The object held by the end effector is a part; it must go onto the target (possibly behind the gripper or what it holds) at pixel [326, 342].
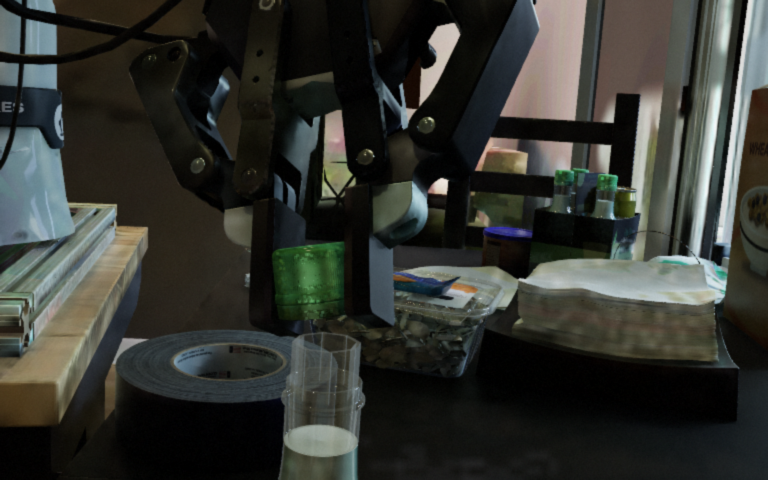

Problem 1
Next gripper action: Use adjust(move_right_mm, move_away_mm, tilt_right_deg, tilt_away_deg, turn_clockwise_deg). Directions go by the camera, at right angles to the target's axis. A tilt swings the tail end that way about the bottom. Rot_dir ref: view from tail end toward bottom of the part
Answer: adjust(1.7, 9.1, 10, -9, 0)
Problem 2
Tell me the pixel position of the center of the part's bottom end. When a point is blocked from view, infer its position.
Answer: (322, 313)
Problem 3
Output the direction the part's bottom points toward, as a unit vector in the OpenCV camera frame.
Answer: [0.12, 0.99, 0.02]
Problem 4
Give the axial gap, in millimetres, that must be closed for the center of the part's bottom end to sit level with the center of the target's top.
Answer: 11.3 mm
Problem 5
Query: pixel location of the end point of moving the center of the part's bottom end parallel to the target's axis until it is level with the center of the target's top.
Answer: (320, 351)
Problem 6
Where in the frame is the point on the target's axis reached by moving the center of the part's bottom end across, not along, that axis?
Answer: (328, 305)
